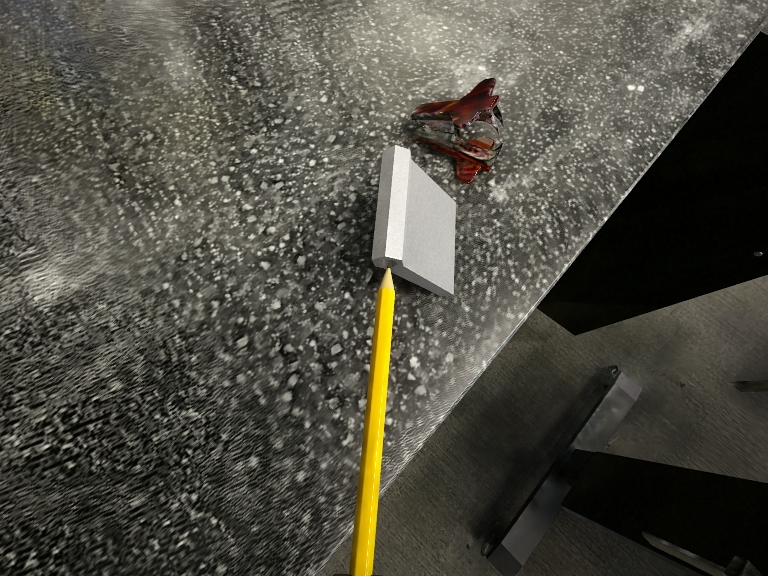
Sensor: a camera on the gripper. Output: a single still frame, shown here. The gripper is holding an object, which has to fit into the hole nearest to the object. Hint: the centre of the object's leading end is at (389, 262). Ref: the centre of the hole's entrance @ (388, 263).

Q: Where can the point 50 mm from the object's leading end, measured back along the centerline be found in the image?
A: (378, 375)
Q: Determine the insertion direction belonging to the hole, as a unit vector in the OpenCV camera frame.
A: [0.08, -0.95, 0.31]
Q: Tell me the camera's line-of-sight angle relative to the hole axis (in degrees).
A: 68 deg
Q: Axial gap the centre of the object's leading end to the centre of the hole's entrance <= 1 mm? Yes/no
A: Yes
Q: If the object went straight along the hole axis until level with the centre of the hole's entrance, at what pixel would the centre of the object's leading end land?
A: (389, 261)
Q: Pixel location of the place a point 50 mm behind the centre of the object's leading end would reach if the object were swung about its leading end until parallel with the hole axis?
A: (379, 377)
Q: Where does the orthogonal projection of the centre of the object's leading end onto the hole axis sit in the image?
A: (387, 264)
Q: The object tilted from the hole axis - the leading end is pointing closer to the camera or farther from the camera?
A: Farther
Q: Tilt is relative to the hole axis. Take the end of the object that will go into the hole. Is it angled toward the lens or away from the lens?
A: Away from the lens
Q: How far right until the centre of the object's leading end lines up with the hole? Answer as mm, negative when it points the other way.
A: -0.4
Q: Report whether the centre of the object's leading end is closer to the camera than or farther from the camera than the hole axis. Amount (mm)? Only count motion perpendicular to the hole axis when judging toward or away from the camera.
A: Closer, 1.7 mm
